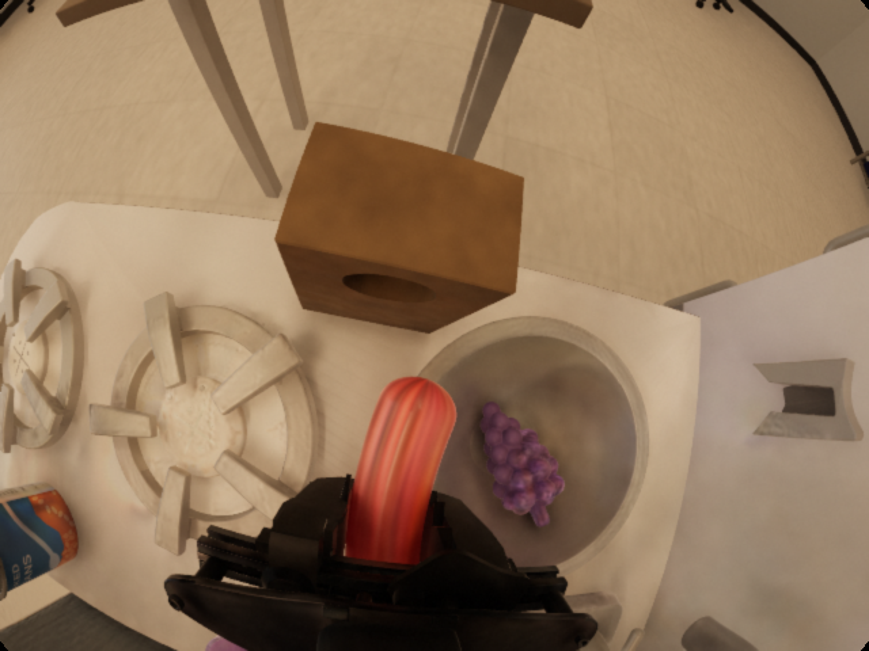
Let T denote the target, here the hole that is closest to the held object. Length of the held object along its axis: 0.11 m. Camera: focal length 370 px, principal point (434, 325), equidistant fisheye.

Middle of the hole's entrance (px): (388, 289)
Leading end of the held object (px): (418, 376)
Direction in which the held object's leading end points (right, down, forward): [0.14, -0.99, 0.10]
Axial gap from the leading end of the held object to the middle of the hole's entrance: 2.61 cm
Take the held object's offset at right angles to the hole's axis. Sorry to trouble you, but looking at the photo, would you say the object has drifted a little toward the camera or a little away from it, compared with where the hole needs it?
away
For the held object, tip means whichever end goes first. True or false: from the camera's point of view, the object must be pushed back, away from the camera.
False
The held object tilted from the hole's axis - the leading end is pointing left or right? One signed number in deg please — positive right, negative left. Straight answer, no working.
-1
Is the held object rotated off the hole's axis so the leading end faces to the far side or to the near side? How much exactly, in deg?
Near side, 5°
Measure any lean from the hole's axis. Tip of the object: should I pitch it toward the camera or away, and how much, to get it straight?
Away, 5°
